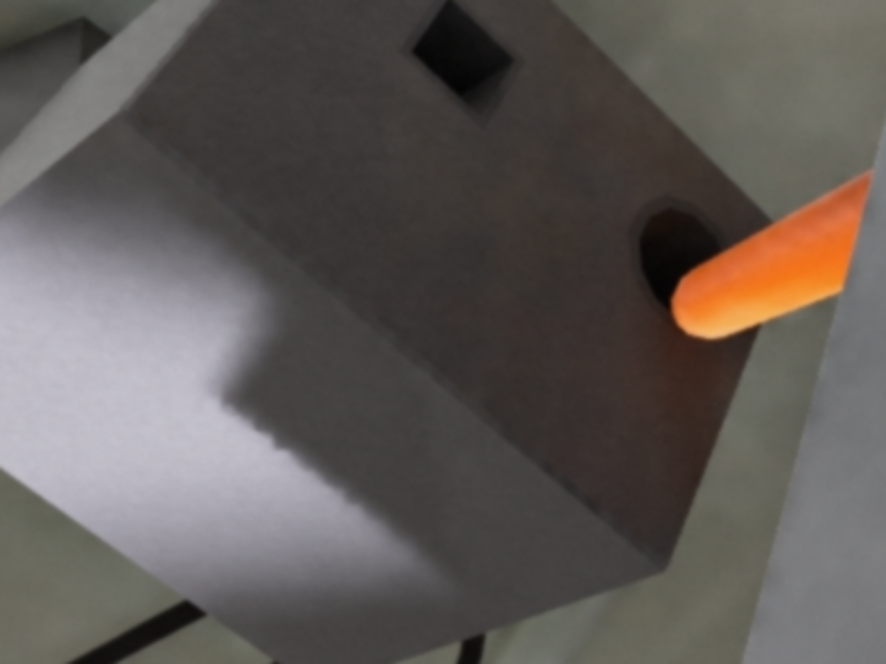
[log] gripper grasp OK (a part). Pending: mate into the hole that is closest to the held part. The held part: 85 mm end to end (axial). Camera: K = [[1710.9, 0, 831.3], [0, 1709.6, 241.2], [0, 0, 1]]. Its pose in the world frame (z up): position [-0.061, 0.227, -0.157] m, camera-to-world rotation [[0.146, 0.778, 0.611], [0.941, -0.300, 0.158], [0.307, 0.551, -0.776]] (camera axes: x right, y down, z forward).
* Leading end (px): (691, 311)
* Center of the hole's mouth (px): (686, 266)
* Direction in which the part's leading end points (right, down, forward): [-0.73, 0.35, 0.59]
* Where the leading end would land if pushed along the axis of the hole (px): (678, 317)

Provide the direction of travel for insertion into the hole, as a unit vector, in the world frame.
[0.52, -0.69, -0.50]

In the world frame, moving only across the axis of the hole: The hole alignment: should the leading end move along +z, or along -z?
-z

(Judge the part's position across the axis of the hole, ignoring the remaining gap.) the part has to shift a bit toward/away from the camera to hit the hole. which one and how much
away, 4 mm

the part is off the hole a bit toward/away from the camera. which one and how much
toward, 4 mm

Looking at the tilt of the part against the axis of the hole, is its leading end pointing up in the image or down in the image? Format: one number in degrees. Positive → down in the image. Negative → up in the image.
0.1
